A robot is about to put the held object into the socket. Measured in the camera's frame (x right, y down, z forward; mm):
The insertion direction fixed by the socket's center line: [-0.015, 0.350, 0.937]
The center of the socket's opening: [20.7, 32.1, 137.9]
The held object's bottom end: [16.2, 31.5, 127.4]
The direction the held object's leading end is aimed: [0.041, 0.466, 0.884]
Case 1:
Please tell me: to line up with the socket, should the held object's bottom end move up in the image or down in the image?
Up
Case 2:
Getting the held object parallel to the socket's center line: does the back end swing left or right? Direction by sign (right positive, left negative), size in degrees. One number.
3
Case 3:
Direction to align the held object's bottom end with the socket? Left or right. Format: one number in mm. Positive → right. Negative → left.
5
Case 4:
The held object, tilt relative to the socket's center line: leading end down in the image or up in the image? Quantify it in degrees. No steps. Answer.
Down, 7°
